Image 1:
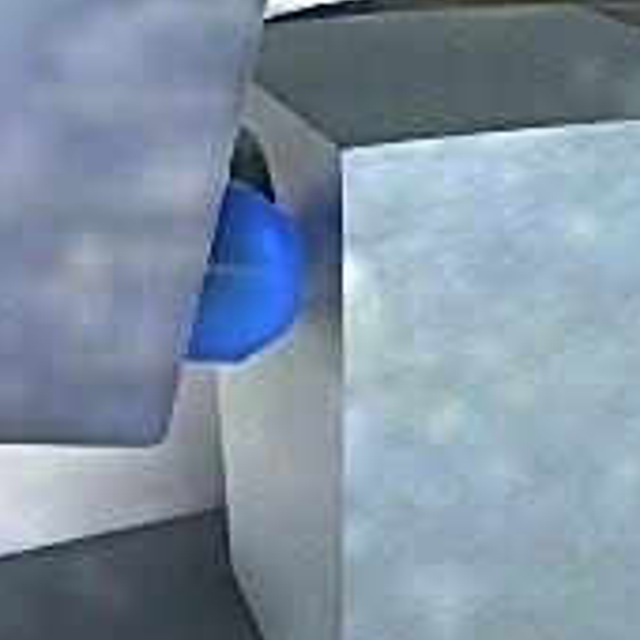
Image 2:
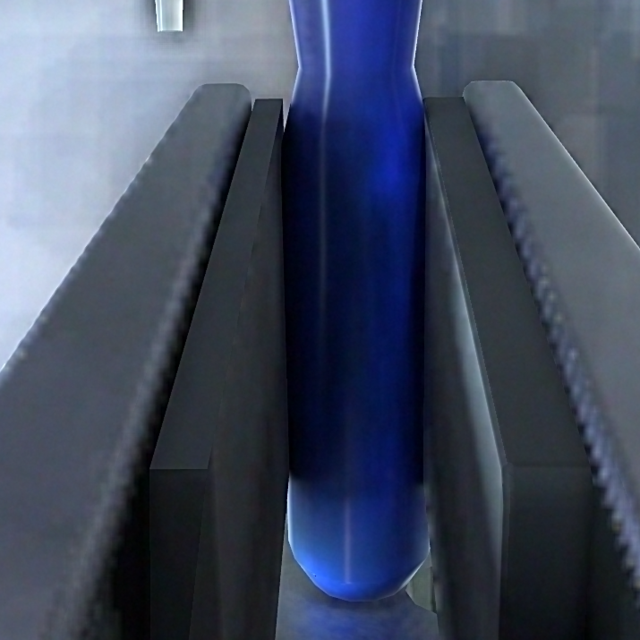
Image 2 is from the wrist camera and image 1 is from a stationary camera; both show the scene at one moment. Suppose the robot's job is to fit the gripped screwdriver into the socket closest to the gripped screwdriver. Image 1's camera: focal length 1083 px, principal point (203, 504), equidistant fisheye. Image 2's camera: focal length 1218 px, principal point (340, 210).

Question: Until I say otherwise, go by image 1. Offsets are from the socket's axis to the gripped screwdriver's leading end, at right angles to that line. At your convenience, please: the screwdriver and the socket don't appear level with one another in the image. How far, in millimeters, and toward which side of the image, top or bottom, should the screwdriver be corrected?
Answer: Toward the top, 4.6 mm
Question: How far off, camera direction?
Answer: 8.7 mm too close to the camera.
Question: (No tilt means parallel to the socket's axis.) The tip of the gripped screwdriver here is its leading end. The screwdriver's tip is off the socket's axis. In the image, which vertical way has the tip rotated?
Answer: Down
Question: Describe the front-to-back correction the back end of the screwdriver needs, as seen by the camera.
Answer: Leaning away from the camera
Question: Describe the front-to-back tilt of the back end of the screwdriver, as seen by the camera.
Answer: Leaning toward the camera
